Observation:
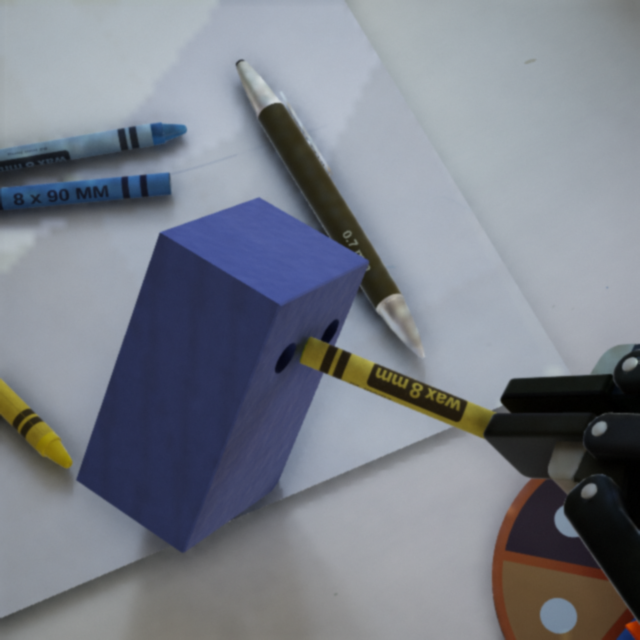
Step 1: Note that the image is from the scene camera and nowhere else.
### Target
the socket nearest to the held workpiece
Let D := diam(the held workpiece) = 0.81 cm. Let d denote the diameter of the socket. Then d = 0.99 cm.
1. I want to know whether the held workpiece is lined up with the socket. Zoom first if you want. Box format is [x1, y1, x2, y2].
[250, 290, 430, 470]
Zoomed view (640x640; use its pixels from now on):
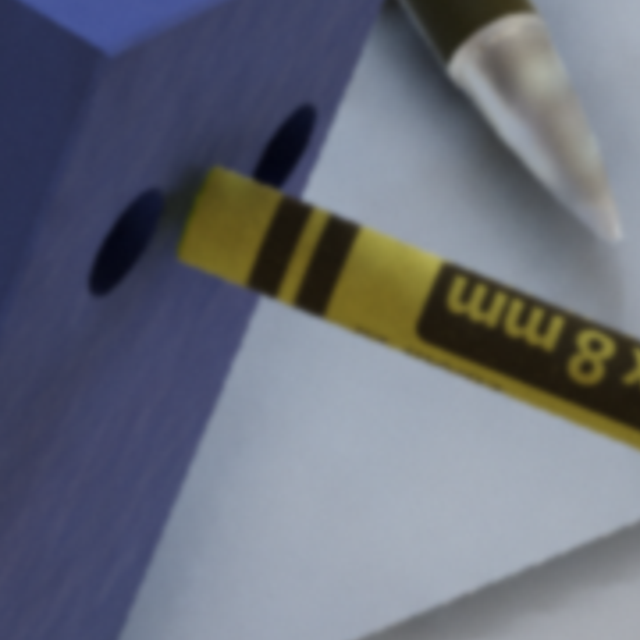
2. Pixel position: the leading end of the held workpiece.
[193, 211]
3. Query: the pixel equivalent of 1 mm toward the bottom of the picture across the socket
12.8
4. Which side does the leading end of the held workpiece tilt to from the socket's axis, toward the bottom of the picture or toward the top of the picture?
Down
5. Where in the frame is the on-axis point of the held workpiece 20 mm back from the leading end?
[427, 307]
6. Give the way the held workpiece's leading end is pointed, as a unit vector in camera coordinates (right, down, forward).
[-0.92, -0.38, 0.06]
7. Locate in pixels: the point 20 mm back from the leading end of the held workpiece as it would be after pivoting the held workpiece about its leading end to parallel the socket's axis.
[402, 338]
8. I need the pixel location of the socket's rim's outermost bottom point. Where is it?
[92, 296]
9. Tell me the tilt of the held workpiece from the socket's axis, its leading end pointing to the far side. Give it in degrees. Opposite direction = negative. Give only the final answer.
-13.9
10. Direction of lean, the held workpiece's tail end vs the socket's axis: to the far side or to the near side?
Far side
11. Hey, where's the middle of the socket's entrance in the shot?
[126, 242]
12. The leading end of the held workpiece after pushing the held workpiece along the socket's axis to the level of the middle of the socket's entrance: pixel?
[177, 201]
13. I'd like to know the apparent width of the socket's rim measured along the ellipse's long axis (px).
126
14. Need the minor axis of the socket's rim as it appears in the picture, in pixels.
39
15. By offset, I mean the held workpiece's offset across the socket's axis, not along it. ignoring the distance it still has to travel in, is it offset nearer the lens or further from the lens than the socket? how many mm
further from the lens, 5.7 mm
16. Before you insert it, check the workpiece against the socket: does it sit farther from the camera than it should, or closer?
Farther
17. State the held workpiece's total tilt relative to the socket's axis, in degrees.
16.5
